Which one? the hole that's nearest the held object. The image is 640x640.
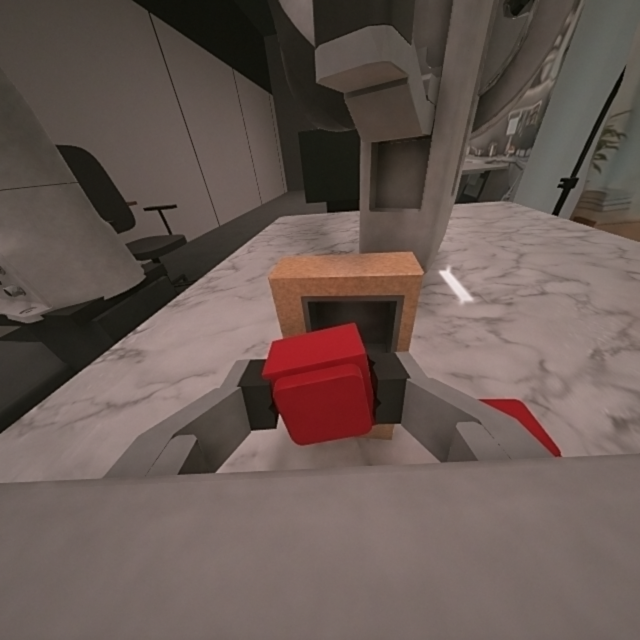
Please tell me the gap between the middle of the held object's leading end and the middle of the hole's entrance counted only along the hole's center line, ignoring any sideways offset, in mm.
13.1 mm
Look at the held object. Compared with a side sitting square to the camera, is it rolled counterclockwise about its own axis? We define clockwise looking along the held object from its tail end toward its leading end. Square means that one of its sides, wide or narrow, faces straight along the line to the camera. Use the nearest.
Yes
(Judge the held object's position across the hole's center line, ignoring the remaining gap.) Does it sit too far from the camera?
Yes.
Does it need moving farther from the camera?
No.
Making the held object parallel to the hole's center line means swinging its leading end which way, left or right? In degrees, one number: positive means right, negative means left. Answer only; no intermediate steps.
9
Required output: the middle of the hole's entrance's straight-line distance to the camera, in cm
9.7 cm
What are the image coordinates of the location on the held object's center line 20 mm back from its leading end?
(324, 404)
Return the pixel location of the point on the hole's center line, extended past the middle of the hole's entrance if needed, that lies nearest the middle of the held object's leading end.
(350, 357)
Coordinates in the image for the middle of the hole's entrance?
(351, 335)
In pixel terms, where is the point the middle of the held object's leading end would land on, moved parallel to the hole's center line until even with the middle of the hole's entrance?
(326, 343)
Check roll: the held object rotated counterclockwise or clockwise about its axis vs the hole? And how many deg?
Counterclockwise, 9 deg
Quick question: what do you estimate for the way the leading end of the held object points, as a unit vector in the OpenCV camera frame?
[-0.03, -0.45, 0.89]
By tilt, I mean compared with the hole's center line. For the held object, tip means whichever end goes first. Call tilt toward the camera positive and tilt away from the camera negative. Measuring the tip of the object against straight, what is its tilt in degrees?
-10°
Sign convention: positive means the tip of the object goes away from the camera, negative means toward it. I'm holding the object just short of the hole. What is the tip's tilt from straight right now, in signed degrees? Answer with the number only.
10
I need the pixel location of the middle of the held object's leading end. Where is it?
(322, 365)
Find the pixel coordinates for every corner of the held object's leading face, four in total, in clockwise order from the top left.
(271, 340), (354, 322), (367, 386), (295, 400)
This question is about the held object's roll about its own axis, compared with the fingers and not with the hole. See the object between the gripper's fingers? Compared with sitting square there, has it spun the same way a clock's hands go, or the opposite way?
It has spun the opposite way to a clock's hands, by 11°.
